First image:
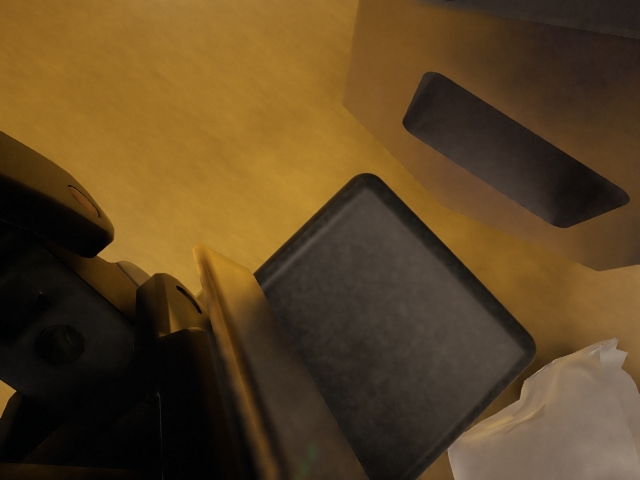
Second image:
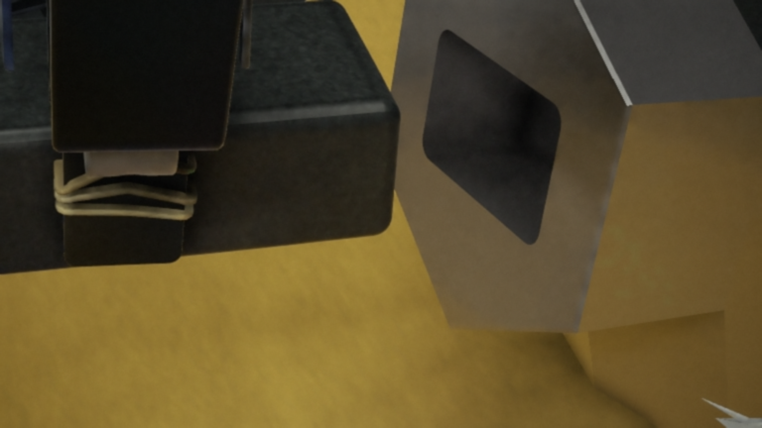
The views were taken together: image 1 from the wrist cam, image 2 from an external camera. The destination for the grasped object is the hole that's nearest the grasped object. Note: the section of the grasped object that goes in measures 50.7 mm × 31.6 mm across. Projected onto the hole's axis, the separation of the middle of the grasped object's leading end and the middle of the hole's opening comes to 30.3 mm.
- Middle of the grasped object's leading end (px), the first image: [439, 255]
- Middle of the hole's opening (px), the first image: [501, 157]
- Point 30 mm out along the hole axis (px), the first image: [436, 260]
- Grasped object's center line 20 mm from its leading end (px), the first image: [374, 319]
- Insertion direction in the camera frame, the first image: [0.56, -0.81, 0.16]
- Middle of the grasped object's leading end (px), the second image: [369, 112]
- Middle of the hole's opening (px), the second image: [486, 133]
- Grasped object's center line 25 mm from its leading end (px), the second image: [253, 121]
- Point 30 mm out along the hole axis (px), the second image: [368, 141]
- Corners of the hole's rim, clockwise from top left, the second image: [441, 24], [565, 111], [535, 251], [419, 151]
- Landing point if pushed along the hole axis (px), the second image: [489, 105]
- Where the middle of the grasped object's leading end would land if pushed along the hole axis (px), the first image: [509, 146]

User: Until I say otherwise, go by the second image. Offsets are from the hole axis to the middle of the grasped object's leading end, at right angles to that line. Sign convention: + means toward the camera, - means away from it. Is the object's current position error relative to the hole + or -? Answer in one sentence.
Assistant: The error is +.

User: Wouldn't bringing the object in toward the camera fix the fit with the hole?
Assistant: No

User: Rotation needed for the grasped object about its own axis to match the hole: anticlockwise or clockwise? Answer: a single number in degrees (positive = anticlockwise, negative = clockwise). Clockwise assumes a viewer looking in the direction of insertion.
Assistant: +6.6

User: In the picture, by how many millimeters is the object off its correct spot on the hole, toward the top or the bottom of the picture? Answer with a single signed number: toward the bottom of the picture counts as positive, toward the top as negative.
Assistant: -6.2 mm

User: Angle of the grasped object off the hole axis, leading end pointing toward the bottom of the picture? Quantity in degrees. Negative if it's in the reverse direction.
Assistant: -0.9

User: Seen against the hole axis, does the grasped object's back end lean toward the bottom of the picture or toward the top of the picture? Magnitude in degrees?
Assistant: 0.9° down

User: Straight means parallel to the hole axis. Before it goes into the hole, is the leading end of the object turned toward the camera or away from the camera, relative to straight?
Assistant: toward
